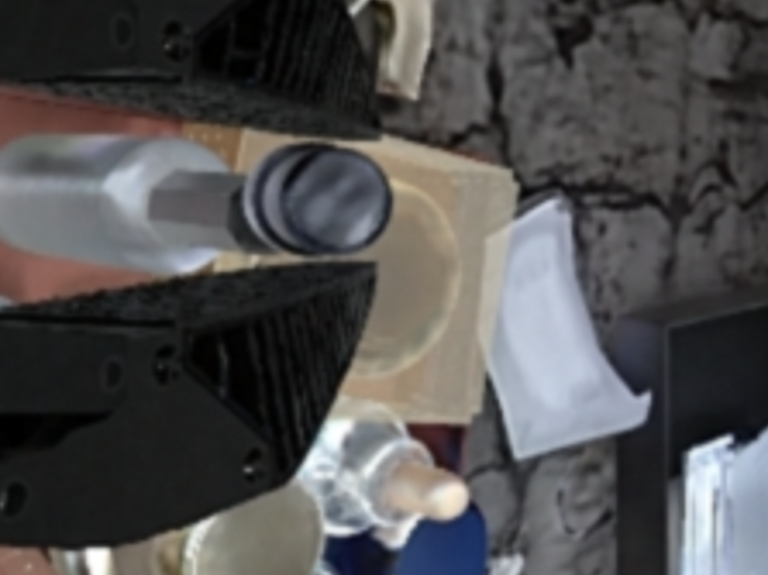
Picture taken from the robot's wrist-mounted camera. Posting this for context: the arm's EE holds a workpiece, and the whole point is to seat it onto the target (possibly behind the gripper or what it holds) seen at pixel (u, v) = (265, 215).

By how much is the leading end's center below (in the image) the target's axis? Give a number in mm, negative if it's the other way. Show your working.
Leading end at [302, 198], target at [265, 215]
Gap along the axis ≈ 8.2 mm
Pushed straight on, it lands at [278, 196]
Its miss has a component of 20.3 px up in the image
Scale that way ≈ 5.15 px/mm
Offset = 20.3 / 5.15 = 3.9 mm
=> -3.9

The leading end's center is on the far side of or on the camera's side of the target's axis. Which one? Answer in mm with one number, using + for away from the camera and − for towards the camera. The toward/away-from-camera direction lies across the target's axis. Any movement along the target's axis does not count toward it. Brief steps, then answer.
Leading end at [302, 198], target at [265, 215]
Gap along the axis ≈ 8.2 mm
Pushed straight on, it lands at [278, 196]
Its miss has a component of 10.8 px away from the camera
Scale that way ≈ 4.76 px/mm
Offset = 10.8 / 4.76 = 2.3 mm
=> 2.3

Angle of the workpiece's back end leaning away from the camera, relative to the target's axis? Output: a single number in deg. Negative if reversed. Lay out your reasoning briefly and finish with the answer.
Leading end at [302, 198]
30 mm back along its center line: [333, 201]
If it were straight, that would be at [401, 206]
The difference has a component of 59.5 px towards the camera
At about 5.01 px/mm, that's 59.5 / 5.01 = 11.9 mm
Its back end leans asin(11.9 / 30) = 23° that way, so its leading end points away from the camera
=> -23

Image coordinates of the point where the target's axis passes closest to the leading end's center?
[289, 218]

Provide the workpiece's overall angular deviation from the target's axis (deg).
23 deg
